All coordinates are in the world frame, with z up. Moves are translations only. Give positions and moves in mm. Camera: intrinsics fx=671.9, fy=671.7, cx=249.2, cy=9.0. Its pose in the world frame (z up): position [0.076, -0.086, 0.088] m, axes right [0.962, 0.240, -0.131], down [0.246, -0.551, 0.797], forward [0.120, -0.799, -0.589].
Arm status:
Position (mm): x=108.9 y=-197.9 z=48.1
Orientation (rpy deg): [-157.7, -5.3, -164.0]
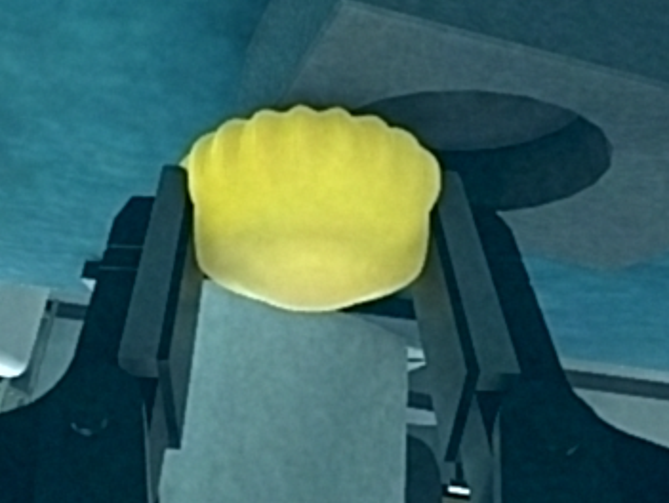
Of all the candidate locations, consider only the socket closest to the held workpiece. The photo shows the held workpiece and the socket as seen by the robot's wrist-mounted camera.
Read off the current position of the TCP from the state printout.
x=108.9 y=-197.9 z=48.1
